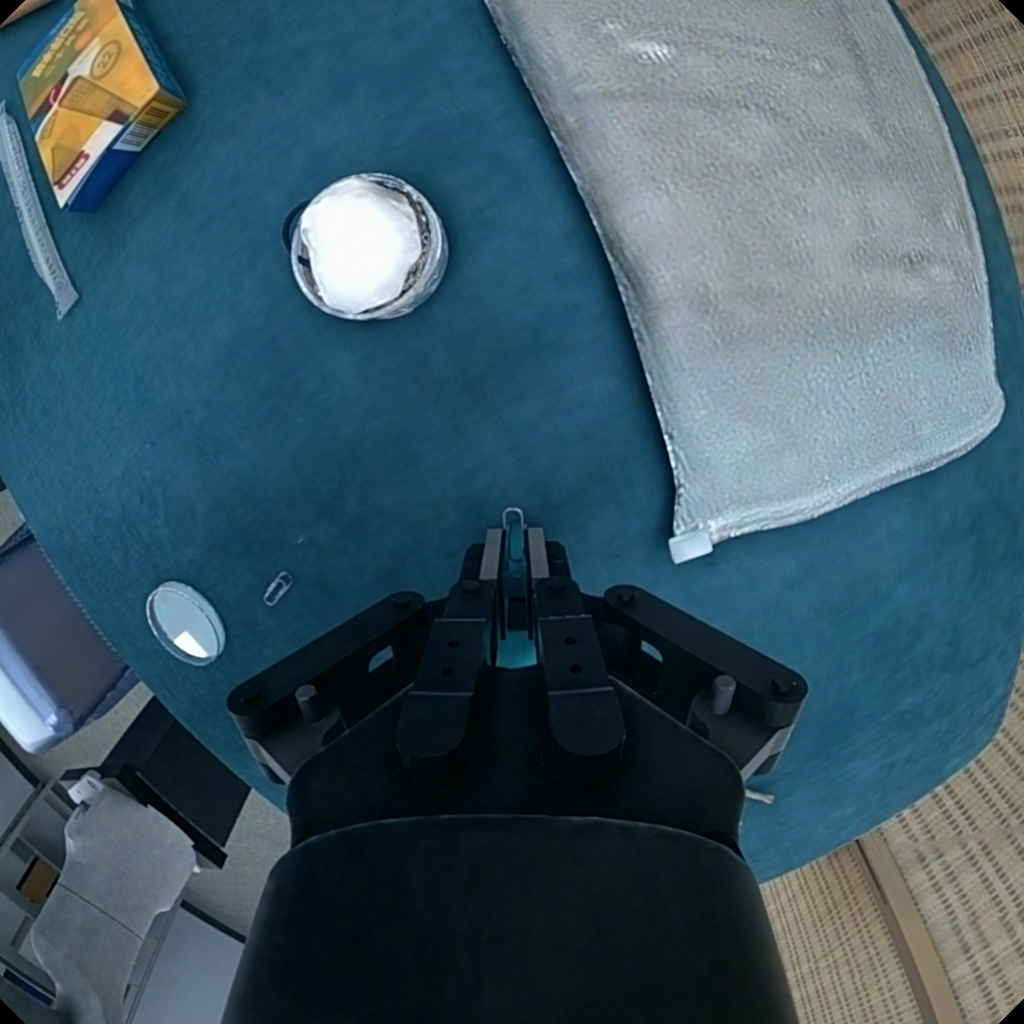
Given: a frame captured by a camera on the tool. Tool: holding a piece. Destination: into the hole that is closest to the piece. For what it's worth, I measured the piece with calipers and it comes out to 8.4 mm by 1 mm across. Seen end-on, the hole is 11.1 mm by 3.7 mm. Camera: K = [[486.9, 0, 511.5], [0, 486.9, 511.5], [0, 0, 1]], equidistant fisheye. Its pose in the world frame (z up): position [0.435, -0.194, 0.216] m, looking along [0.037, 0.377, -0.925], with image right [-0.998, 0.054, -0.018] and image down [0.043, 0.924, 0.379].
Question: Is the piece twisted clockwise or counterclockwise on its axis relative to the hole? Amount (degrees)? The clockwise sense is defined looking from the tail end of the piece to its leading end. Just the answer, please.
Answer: clockwise, 0.6°
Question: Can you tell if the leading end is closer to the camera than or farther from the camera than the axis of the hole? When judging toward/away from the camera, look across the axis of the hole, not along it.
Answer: farther
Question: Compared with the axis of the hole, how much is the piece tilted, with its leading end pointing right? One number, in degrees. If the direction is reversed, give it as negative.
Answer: 4.2
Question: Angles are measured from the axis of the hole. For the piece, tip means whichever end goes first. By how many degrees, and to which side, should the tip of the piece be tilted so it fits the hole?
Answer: 4.2° to the left
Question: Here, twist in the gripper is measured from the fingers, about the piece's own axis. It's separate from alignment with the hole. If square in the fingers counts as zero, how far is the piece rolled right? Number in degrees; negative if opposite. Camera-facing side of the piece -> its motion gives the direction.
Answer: -1.1
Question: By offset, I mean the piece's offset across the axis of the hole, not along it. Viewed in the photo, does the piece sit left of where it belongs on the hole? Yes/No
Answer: Yes
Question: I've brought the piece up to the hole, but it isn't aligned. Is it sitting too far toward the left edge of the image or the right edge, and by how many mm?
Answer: The left edge, 0.7 mm
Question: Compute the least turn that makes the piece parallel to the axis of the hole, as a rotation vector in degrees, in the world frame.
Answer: [0, 0, -4]
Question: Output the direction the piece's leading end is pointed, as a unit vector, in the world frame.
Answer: [0.01, 1.00, 0.01]
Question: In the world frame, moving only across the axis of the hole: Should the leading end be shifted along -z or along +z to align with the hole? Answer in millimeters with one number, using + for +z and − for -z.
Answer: 10.1
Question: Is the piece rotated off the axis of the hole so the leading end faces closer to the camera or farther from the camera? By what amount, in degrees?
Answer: closer, 0.4°
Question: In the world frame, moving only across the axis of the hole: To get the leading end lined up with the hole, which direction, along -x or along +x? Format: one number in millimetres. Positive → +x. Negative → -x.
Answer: -0.6
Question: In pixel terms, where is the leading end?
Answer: (517, 578)
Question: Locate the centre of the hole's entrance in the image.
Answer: (518, 600)
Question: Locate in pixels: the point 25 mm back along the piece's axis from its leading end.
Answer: (514, 516)
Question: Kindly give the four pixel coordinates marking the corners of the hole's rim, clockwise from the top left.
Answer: (503, 596), (534, 597), (534, 603), (502, 602)
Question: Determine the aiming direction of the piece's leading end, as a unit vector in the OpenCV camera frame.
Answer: [0.05, 0.93, 0.37]
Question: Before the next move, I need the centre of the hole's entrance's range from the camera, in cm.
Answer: 17.4 cm
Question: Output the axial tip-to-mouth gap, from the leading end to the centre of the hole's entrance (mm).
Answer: 2.9 mm
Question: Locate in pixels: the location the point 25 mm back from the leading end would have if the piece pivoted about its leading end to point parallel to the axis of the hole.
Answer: (519, 516)
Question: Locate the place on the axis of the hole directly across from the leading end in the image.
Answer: (518, 593)
